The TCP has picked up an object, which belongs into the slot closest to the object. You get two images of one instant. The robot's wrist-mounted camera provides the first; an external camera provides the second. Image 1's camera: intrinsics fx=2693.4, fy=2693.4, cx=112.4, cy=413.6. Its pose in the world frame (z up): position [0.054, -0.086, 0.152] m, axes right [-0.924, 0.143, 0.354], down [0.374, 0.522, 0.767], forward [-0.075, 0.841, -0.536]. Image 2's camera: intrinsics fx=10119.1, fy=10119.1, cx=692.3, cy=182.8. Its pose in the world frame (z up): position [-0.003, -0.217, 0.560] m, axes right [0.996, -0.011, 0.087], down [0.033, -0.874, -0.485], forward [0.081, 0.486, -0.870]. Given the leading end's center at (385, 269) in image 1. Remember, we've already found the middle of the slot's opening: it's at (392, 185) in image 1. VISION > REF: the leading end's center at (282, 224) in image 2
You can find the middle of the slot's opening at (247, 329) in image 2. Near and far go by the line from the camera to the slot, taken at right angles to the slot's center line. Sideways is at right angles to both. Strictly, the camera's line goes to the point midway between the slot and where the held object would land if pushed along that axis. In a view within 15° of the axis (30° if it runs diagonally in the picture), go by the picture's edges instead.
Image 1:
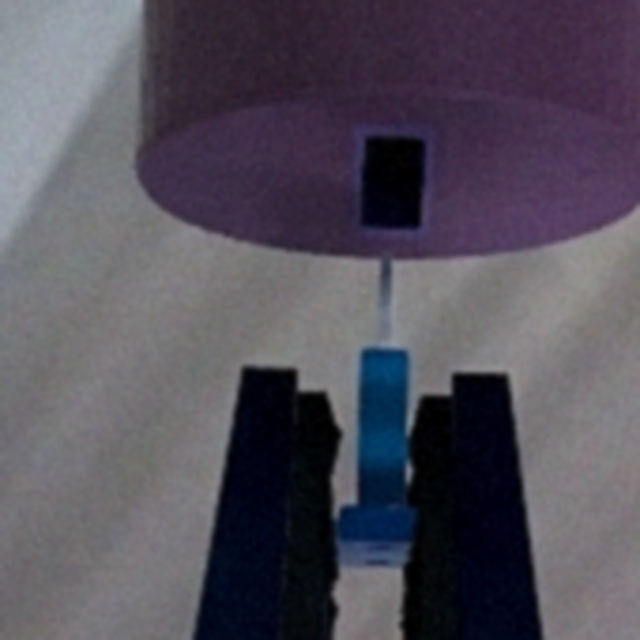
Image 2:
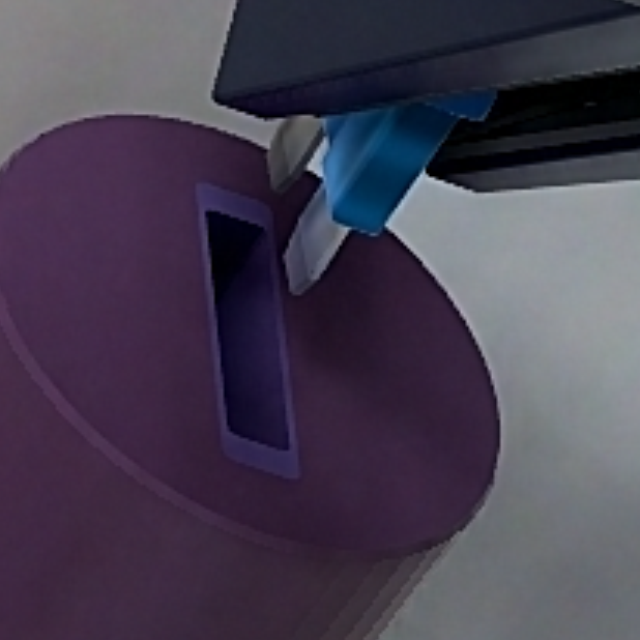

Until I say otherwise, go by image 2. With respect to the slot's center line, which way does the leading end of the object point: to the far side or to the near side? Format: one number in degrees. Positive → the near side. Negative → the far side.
5
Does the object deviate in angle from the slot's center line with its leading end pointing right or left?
Right
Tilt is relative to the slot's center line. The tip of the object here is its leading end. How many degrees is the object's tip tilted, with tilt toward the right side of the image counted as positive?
3°
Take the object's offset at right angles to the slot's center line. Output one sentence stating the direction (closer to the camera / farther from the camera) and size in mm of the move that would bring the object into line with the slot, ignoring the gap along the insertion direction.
Move it 4.2 mm closer to the camera.
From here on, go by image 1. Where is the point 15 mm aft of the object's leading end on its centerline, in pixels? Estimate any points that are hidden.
(380, 495)
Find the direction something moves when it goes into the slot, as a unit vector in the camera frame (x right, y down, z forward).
[0.05, -0.97, 0.23]
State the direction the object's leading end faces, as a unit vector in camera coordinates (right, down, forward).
[0.04, -0.99, 0.14]
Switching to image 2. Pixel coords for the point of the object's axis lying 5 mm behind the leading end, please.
(323, 160)
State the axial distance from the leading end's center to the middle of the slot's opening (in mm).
4.4 mm
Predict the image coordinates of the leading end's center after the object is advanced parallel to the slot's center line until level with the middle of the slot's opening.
(246, 275)
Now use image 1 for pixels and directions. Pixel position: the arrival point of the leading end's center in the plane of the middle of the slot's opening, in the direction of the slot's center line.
(387, 206)
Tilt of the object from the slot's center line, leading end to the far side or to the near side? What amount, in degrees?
Near side, 5 deg
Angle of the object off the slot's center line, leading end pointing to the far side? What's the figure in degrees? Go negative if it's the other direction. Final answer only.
-5
